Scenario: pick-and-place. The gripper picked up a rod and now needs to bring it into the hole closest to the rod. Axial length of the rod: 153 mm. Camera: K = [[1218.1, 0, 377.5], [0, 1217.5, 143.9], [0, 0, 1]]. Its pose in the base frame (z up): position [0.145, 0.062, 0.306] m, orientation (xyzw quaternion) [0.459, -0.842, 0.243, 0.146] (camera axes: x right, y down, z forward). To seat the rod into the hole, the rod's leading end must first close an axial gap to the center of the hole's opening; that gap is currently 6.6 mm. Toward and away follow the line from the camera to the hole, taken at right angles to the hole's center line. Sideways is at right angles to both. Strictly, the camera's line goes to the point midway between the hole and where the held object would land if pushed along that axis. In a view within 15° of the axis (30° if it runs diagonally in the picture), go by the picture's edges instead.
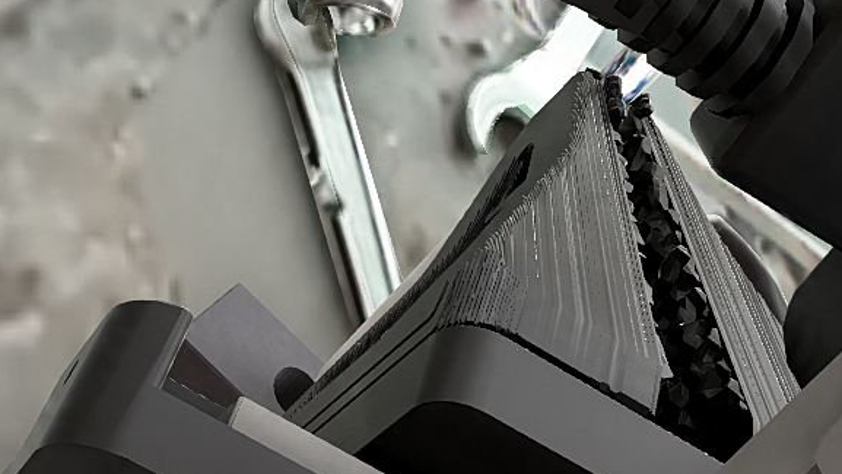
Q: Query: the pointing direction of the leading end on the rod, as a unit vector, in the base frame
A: [-0.26, 0.32, -0.91]
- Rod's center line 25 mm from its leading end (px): x=401, y=310
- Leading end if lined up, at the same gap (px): x=319, y=370
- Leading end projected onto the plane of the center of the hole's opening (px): x=309, y=404
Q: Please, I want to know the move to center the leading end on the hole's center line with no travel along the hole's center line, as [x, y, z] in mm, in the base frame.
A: [3.1, 0.5, -0.6]
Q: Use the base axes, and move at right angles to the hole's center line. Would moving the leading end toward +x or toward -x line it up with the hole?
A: +x
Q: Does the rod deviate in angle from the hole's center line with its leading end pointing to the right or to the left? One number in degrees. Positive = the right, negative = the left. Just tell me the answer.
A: 0
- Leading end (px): x=332, y=382
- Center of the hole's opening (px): x=297, y=393
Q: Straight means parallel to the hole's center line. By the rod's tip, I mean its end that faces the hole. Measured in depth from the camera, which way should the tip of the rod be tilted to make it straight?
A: Toward the camera
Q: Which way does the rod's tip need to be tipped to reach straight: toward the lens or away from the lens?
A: Toward the lens, by 20°.
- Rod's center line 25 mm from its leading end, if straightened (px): x=419, y=292
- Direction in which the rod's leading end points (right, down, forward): [-0.51, 0.62, 0.60]
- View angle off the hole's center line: 63°
